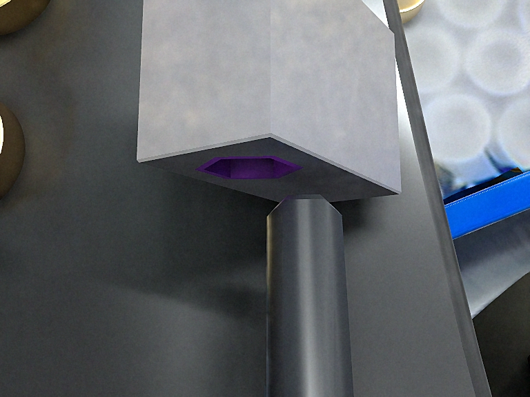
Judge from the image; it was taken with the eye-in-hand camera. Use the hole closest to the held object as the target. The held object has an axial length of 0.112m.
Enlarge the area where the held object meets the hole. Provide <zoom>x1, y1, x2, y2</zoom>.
<zoom>80, 77, 400, 397</zoom>
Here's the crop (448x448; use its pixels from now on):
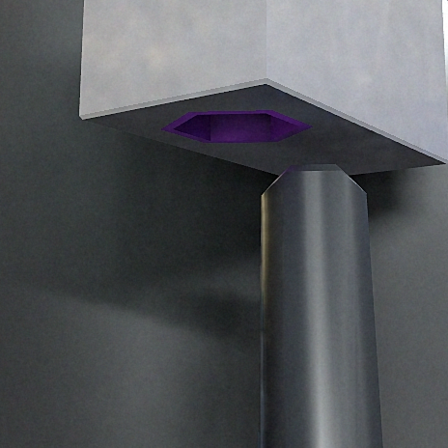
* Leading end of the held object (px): [313, 184]
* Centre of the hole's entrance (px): [236, 128]
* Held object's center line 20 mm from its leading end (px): [316, 298]
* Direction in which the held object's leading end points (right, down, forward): [0.01, -0.85, 0.53]
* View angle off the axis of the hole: 76°
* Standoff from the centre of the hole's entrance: 8 mm
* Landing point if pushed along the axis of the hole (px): [312, 137]
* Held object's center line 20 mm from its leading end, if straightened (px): [315, 308]
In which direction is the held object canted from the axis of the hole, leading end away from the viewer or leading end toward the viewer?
Away
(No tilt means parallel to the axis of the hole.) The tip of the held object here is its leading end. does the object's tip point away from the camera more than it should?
yes
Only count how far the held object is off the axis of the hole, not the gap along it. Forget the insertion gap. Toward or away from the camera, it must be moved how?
Toward the camera
